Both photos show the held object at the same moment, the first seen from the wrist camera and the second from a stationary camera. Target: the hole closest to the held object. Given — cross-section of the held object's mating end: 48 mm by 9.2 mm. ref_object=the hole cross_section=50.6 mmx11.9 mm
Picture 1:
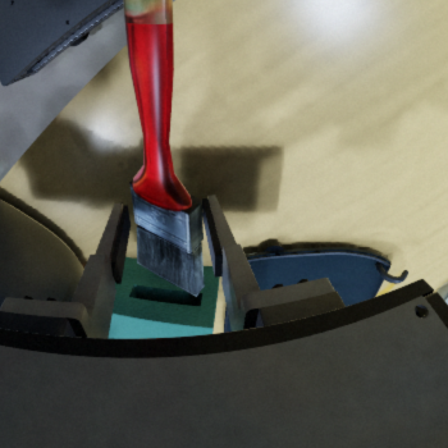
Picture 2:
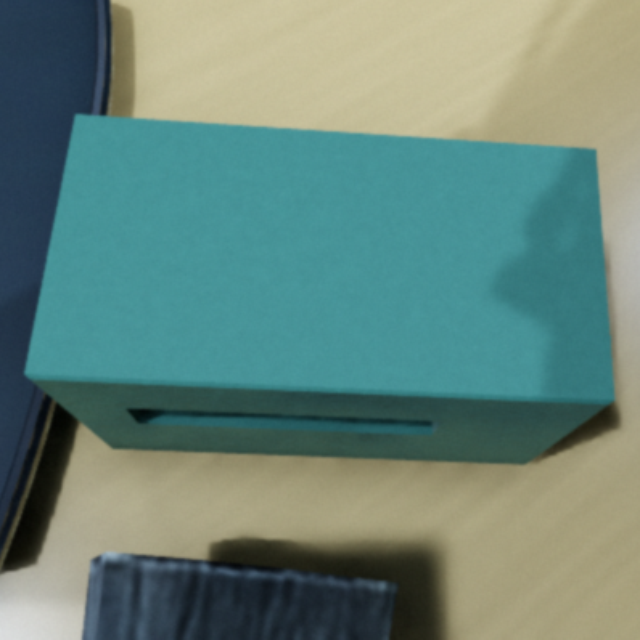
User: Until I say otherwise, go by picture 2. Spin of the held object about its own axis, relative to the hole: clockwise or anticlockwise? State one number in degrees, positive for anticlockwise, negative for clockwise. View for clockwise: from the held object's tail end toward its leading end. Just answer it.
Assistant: -25.4

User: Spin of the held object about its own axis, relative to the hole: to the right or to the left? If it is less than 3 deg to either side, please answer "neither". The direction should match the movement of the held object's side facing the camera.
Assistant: right

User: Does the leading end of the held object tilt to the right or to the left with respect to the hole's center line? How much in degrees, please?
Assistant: right, 1.3 deg

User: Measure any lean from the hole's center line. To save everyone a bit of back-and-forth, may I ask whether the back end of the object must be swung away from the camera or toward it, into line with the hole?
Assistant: Away

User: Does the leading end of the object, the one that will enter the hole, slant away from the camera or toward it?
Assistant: away

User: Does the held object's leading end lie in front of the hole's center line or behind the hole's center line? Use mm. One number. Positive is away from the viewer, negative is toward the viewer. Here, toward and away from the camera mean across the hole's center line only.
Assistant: 1.1

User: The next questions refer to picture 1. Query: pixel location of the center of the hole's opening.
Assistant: (165, 295)

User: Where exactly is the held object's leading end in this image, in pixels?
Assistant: (169, 275)

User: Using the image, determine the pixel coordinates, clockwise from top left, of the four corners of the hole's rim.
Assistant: (133, 284), (202, 293), (200, 306), (129, 297)

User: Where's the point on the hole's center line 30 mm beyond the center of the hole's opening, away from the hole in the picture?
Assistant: (163, 268)

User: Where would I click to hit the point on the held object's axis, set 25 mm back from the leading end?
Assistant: (167, 251)

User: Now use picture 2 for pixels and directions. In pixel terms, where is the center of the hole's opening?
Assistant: (286, 422)

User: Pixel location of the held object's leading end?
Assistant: (253, 569)

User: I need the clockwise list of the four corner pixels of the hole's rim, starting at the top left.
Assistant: (124, 408), (441, 421), (432, 435), (138, 423)

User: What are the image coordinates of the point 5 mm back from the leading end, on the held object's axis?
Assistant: (249, 603)

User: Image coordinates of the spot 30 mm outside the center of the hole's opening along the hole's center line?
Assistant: (272, 616)

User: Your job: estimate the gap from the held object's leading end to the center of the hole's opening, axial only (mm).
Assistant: 23.3 mm

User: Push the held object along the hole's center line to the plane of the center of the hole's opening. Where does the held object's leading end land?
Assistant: (265, 422)

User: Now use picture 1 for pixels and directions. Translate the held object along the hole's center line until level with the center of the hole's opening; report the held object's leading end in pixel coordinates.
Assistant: (170, 295)

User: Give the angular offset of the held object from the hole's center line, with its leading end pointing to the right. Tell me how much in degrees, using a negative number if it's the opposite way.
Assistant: 0.6

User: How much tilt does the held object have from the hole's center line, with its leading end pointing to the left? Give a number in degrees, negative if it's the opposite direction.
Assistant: -0.6
